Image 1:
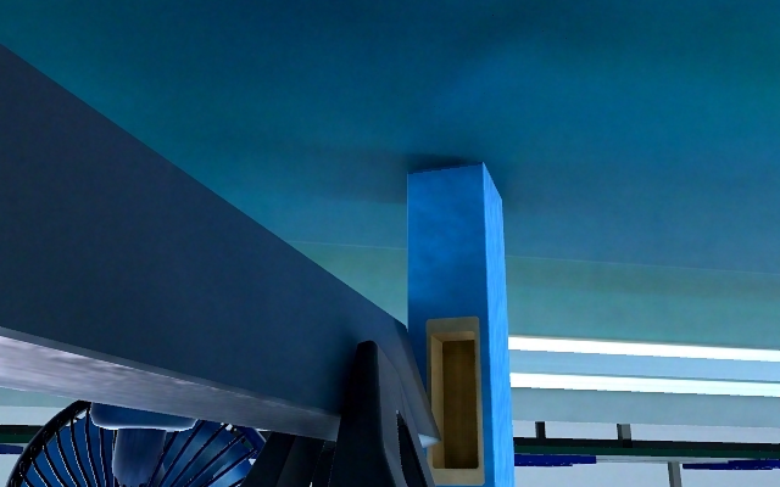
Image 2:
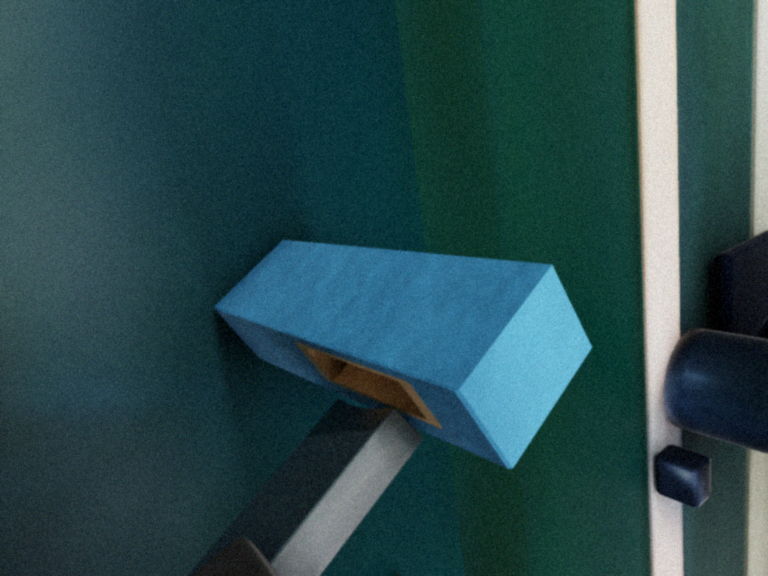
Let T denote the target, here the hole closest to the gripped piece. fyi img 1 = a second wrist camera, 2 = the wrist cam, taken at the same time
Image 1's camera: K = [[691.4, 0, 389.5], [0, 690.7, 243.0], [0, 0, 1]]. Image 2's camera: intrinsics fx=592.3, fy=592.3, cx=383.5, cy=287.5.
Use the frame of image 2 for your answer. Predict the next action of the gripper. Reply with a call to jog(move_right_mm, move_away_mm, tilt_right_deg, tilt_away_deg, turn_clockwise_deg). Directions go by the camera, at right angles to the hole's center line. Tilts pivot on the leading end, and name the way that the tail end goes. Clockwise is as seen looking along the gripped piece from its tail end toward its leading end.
jog(-8.0, -10.5, 0, -1, 18)
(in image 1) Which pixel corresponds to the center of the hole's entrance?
[453, 398]
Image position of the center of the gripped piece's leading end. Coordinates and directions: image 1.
[406, 387]
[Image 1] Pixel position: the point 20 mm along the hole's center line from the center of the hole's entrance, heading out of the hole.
[433, 389]
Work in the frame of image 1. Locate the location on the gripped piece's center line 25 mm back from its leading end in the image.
[374, 372]
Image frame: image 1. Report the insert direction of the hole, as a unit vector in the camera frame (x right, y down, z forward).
[0.32, 0.31, 0.90]
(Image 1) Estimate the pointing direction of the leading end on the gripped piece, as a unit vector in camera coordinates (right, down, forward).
[0.33, 0.32, 0.89]
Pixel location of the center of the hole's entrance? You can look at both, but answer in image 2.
[361, 380]
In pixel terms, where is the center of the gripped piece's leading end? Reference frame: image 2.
[377, 415]
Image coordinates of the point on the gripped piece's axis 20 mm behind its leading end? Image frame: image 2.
[322, 484]
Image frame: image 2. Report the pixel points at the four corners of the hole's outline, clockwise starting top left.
[304, 347], [398, 381], [427, 420], [332, 380]
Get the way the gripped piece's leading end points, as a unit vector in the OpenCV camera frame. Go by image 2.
[0.62, -0.69, 0.37]
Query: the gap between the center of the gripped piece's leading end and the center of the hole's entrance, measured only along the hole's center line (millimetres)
1.1
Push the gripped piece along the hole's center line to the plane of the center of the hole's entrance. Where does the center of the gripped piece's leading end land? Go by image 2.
[380, 412]
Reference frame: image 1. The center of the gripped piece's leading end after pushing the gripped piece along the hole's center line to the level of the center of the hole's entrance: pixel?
[408, 387]
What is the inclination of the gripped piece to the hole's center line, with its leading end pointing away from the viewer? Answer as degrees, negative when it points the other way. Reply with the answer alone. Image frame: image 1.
-1
